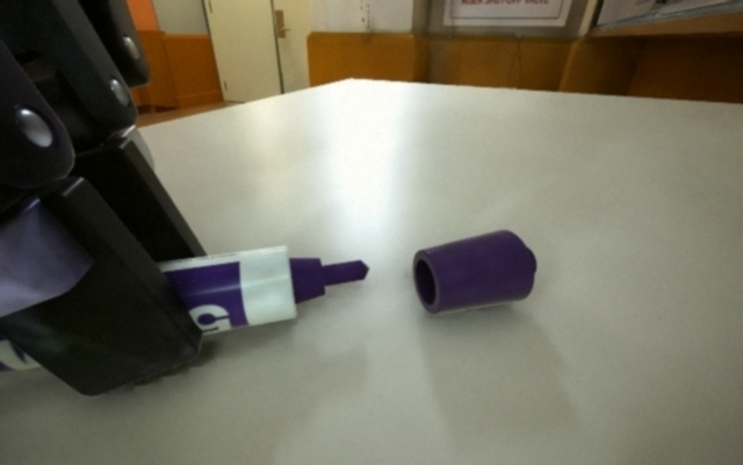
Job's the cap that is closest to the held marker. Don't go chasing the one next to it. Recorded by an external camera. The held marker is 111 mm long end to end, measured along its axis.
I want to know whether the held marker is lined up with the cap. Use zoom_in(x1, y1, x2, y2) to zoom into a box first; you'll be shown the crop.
zoom_in(260, 160, 540, 440)
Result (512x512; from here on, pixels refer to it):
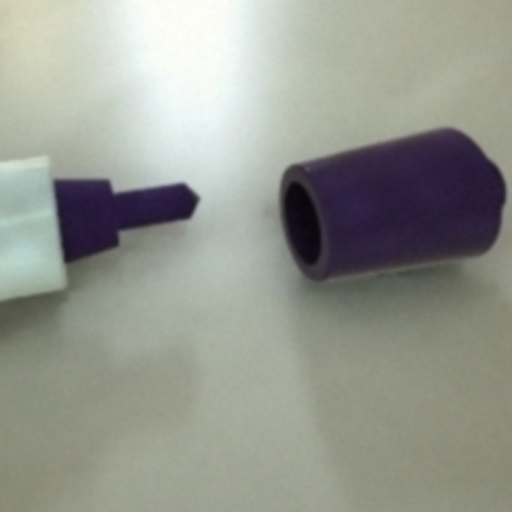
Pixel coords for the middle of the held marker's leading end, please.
(200, 198)
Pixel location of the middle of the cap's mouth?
(301, 223)
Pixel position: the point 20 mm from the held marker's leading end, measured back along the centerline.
(50, 222)
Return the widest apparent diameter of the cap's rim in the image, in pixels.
85 px
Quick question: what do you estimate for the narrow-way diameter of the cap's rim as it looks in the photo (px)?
32 px
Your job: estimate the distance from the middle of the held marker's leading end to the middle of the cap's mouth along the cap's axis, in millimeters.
12.0 mm
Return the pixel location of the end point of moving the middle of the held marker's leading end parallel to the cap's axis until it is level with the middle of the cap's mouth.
(282, 183)
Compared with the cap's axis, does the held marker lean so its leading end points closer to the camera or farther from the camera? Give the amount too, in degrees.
0 degrees
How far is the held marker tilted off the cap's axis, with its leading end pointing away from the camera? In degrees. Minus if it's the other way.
0
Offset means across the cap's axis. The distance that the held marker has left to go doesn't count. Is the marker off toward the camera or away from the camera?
away from the camera
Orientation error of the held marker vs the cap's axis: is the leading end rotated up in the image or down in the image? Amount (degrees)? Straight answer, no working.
Down, 1 degree
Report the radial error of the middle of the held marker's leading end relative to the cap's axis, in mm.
7.1 mm
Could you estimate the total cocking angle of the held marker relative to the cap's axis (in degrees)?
1 degree
